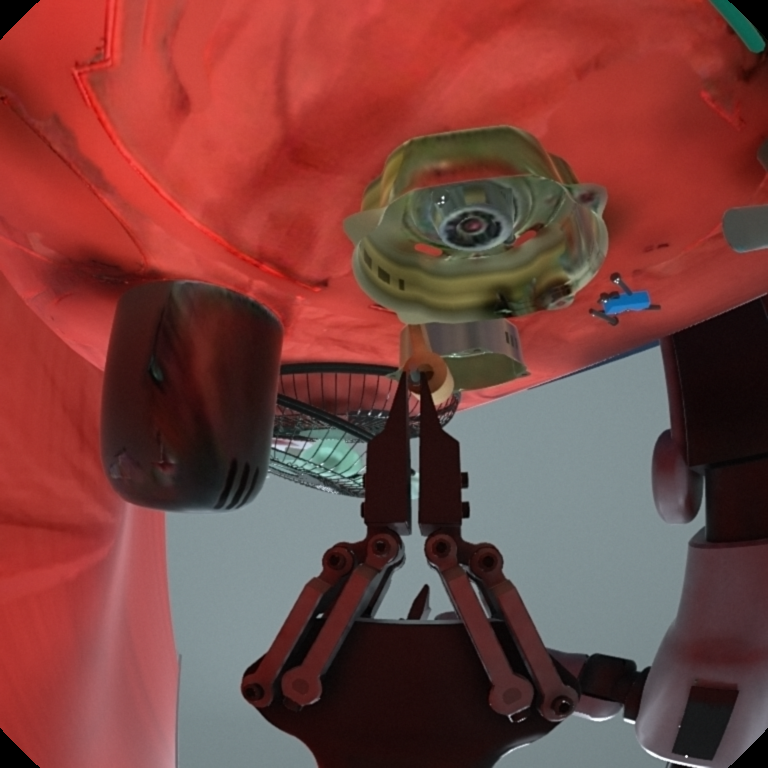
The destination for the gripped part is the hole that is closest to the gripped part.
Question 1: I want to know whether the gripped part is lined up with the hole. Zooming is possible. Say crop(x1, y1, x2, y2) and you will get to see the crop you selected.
crop(380, 340, 480, 440)
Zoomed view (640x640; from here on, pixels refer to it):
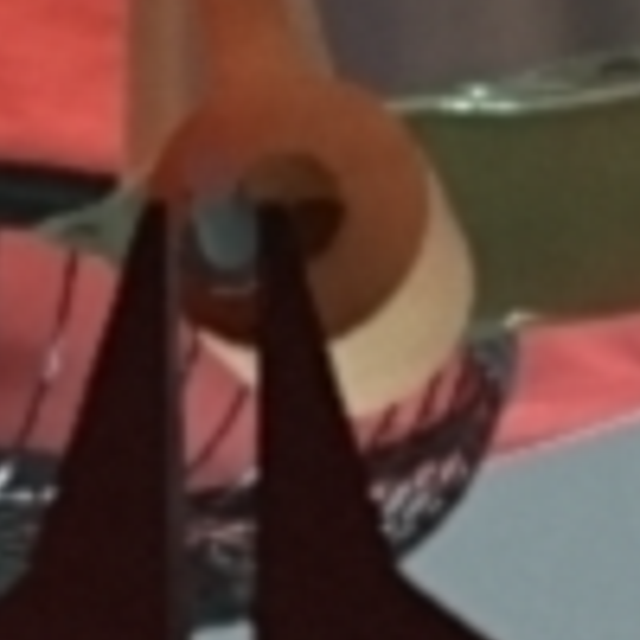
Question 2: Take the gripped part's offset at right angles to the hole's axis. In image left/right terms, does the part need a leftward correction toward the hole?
No
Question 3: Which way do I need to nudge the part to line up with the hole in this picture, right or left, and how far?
Right, 3 mm
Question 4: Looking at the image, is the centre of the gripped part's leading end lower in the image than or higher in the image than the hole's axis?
lower
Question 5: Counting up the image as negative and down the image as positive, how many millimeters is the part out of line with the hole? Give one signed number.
+4 mm
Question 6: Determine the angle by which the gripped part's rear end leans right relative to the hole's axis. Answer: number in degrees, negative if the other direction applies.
9.5
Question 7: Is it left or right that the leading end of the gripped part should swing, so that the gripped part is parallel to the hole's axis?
right
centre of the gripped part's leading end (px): [231, 252]
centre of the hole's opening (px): [283, 209]
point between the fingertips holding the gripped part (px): [225, 199]
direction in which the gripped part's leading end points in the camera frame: [0.15, 0.24, 0.96]
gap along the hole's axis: 4 mm
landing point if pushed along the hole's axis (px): [246, 269]
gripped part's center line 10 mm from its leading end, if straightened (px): [192, 207]
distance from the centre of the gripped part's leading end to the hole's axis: 5 mm
